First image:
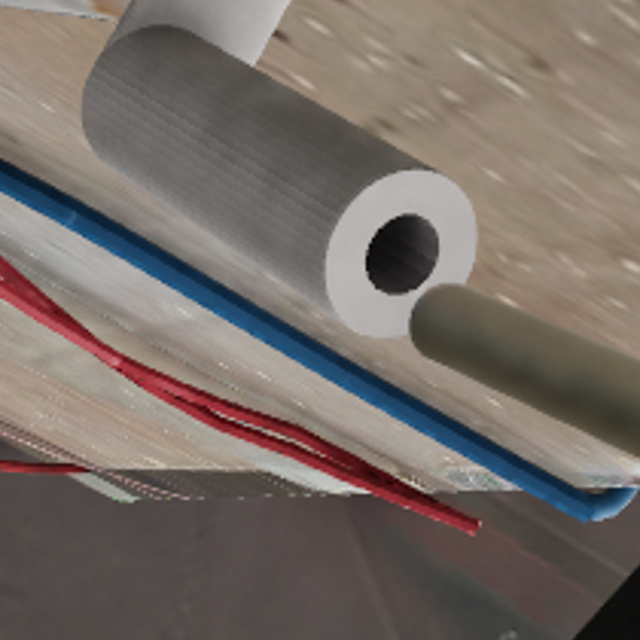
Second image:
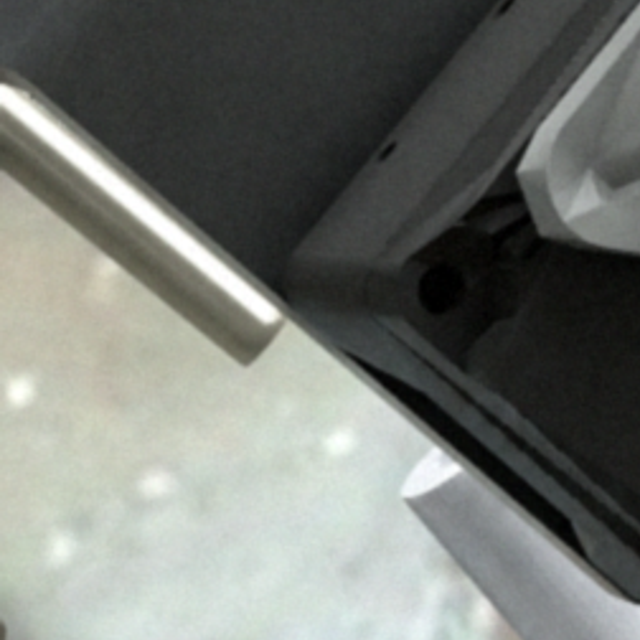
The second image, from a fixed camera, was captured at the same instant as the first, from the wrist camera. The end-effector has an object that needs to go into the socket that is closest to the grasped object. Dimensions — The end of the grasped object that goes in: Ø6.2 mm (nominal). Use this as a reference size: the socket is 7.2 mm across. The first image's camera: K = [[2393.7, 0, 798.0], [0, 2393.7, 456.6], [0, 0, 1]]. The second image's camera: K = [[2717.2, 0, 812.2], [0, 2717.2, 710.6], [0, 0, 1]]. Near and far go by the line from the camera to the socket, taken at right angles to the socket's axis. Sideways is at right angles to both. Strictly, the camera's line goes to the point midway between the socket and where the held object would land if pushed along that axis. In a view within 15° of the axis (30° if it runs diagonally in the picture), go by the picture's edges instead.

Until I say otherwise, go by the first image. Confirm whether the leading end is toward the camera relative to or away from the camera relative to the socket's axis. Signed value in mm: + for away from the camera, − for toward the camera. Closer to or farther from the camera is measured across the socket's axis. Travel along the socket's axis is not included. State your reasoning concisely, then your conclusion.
The first image: leading end at (445, 322), socket at (402, 254)
The second image: leading end at (267, 340), socket at (464, 444)
Let g be the gap along the axis, d the offset away from the first image's camera, and s the offset downward in the first image
s ≈ 2.7 mm
In the first image it looks 5.3 mm out along the axis: 0.63 g + 0.78 d - 0.01 s = 5.3
In the second image it looks 17.6 mm out along the axis: 0.98 g + 0.06 d - 0.21 s = 17.6
Solving: g = 19.1 mm, d = -8.6 mm
So: -8.6
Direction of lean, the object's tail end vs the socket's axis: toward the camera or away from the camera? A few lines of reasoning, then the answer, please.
Leading end at (445, 322)
20 mm back along its center line: (582, 383)
If it were straight, that would be at (603, 422)
The difference has a component of 34.7 px toward the camera
At about 10.26 px/mm, that's 34.7 / 10.26 = 3.4 mm
Its tail end leans asin(3.4 / 20) = 10° that way, so its leading end points away from the camera
So: toward
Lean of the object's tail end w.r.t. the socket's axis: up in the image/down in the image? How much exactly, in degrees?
4 degrees up
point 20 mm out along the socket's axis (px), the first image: (541, 340)
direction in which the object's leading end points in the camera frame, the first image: [-0.59, -0.26, 0.77]
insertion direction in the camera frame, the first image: [-0.65, -0.39, 0.65]
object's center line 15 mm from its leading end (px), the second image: (128, 226)
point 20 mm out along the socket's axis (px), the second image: (322, 272)
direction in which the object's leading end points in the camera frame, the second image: [0.72, 0.60, 0.34]
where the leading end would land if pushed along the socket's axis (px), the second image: (407, 506)
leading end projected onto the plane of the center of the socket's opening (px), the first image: (313, 238)
